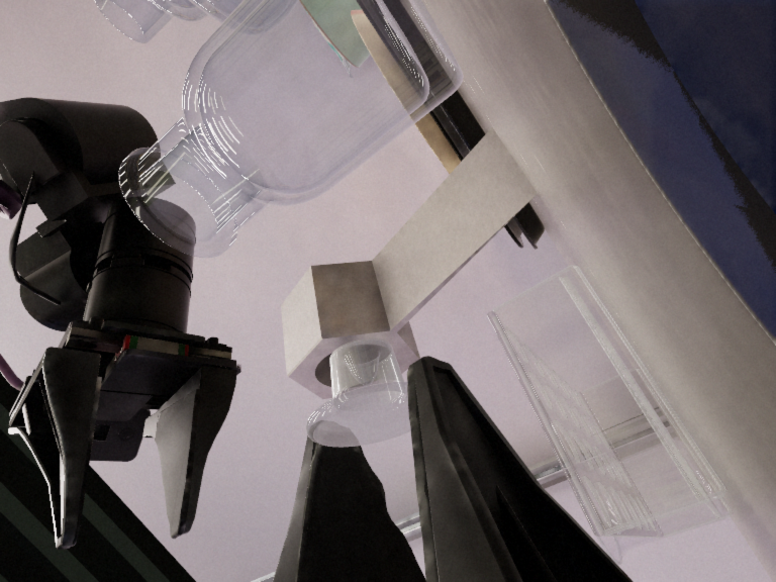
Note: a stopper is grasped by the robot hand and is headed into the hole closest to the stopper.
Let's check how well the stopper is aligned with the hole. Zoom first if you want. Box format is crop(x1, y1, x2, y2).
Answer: crop(260, 220, 500, 460)
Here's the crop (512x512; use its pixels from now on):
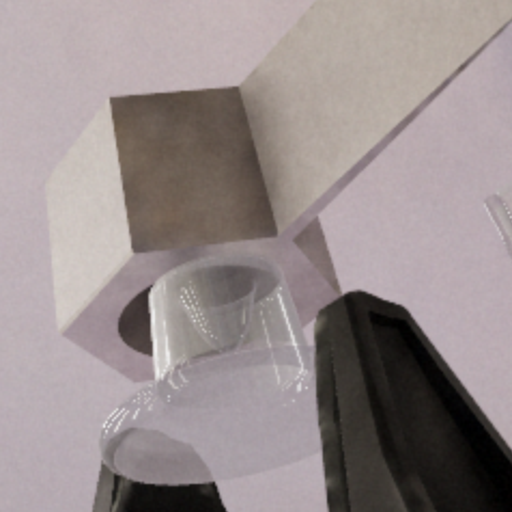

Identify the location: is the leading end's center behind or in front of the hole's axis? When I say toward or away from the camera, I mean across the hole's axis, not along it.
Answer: in front

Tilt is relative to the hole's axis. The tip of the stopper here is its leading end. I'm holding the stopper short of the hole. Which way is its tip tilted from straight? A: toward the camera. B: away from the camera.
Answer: A

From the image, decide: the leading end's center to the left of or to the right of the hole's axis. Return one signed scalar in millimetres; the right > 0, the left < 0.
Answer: +3

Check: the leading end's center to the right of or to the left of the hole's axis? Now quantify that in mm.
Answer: right, 3 mm

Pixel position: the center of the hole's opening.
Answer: x=205, y=315

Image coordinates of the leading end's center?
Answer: x=216, y=286

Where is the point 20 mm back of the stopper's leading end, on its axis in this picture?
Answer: x=244, y=417

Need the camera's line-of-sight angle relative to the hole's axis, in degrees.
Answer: 60°

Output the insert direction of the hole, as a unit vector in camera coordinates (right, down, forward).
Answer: [-0.22, -0.75, 0.62]

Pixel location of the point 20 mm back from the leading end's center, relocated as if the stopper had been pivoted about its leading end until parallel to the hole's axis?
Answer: x=243, y=413

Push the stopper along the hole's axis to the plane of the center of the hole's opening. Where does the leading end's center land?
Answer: x=212, y=269
